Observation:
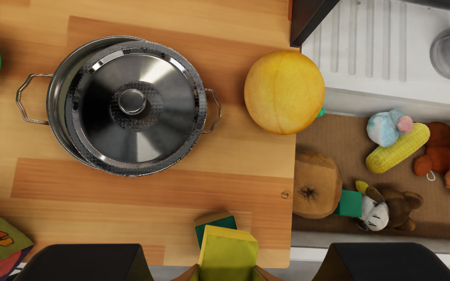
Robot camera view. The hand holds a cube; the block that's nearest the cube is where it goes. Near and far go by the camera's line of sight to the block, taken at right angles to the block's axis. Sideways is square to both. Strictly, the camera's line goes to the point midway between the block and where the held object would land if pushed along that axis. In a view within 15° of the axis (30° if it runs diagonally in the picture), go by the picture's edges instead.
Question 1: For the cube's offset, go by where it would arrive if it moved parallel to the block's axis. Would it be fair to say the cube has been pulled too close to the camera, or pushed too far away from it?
pushed

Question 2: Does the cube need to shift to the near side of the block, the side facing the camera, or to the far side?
near

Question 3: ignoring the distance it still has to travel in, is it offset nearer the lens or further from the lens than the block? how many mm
further from the lens, 2 mm

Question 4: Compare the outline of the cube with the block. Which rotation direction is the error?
Clockwise

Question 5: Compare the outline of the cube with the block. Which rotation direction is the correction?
Counterclockwise
